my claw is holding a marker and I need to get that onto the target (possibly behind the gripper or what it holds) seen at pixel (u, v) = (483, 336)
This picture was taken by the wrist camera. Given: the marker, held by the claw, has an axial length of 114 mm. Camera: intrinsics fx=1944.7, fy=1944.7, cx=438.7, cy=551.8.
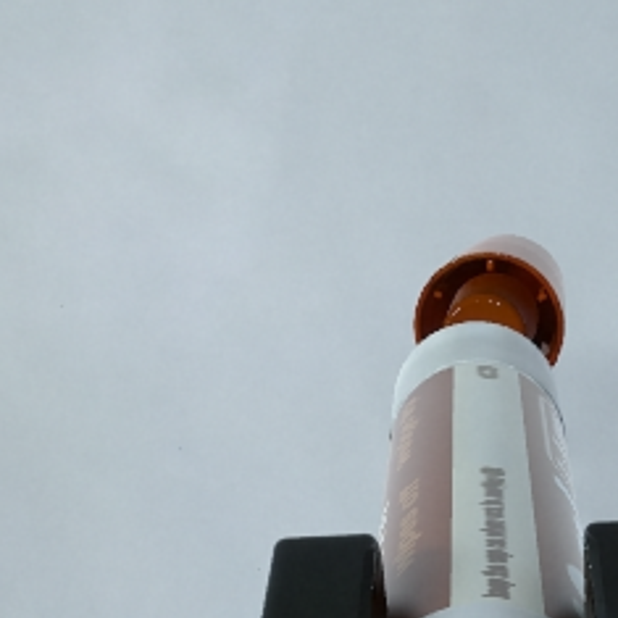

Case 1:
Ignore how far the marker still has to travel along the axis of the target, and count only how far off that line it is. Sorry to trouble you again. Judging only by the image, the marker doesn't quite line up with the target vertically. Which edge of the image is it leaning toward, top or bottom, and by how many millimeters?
Bottom, 2.3 mm

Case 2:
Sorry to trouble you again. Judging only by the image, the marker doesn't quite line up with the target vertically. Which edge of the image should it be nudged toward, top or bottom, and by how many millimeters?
Top, 2.3 mm

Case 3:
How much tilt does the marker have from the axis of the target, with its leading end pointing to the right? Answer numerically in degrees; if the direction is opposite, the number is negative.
-7.2

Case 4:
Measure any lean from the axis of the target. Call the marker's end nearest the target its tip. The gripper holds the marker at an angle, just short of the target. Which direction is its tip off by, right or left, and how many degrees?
Left, 7.2 degrees

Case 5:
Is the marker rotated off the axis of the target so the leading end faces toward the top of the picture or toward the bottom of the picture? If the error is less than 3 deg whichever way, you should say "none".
none

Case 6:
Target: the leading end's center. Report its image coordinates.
[476, 401]

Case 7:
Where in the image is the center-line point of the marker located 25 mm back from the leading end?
[478, 471]

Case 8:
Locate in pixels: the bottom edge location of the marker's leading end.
[475, 479]

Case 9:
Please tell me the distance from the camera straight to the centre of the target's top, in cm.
22.9 cm

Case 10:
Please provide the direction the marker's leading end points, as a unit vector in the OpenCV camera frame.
[0.01, -0.34, 0.94]

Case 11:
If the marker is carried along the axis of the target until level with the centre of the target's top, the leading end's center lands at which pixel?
[497, 356]
